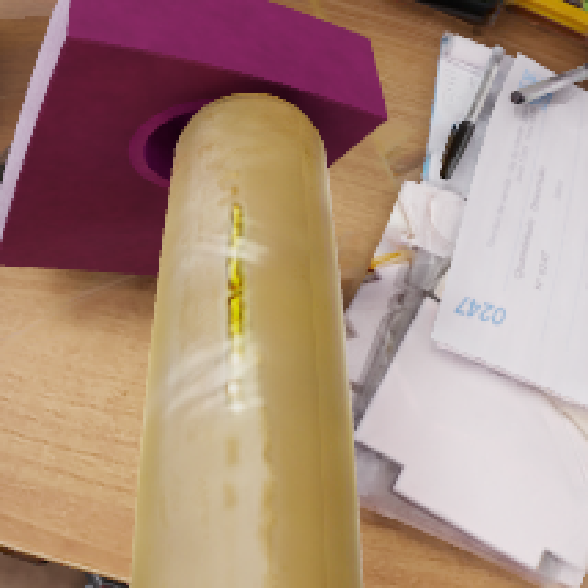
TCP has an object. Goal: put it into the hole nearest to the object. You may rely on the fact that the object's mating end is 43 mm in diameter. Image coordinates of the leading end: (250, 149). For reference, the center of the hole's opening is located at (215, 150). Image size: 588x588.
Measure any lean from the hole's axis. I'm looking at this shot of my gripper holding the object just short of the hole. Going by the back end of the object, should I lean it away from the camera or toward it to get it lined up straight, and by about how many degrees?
Away from the camera, 19°
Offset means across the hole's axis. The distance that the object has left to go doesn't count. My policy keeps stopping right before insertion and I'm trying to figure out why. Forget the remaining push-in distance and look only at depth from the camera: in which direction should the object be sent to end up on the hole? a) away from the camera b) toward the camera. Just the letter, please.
a
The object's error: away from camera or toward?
Toward the camera.
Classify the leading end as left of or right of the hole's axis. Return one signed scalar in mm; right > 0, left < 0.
10.6
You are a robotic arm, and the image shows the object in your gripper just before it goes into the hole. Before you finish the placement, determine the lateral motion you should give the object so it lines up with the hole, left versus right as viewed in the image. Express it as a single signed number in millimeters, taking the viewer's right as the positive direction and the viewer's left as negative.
-10.6 mm
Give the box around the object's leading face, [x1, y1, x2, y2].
[181, 93, 319, 199]
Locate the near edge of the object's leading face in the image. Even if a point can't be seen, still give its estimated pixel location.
(249, 93)
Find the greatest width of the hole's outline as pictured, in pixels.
144 px
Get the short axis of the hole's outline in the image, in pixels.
78 px
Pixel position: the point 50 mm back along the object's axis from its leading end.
(249, 272)
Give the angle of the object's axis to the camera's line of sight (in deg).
37 degrees
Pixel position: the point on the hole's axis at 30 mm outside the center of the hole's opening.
(221, 232)
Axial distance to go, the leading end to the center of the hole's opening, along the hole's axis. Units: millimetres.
9.0 mm
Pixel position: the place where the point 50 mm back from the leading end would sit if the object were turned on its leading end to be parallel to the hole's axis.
(265, 304)
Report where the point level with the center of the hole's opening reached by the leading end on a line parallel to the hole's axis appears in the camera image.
(248, 125)
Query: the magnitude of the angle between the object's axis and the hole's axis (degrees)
20 degrees
